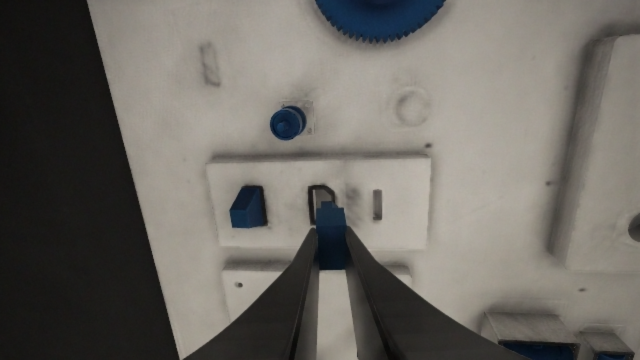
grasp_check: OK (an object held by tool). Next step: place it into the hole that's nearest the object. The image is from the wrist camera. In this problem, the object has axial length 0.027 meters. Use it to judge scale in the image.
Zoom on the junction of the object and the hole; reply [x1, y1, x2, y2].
[290, 150, 390, 250]
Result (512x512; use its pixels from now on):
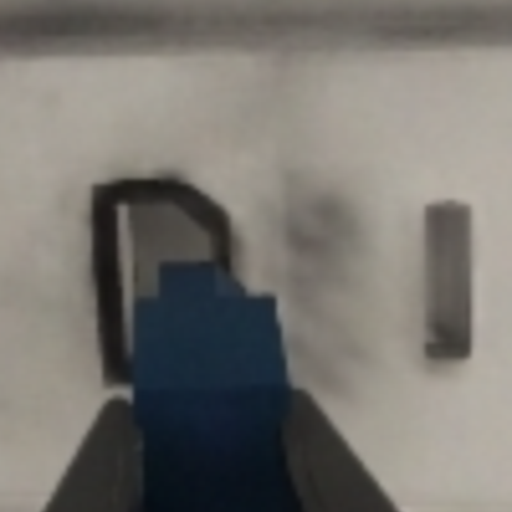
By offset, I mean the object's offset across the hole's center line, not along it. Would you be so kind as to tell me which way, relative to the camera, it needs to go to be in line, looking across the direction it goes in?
Away from the camera
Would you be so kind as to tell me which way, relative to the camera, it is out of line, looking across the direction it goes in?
Toward the camera
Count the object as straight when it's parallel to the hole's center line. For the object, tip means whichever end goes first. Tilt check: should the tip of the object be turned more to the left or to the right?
right
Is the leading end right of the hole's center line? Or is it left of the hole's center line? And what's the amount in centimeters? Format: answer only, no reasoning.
Right, 0.49 cm
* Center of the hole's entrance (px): (166, 284)
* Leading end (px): (203, 341)
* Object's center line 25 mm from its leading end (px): (213, 492)
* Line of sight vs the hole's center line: 24.2°
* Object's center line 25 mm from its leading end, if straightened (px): (173, 477)
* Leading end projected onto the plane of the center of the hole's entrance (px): (216, 281)
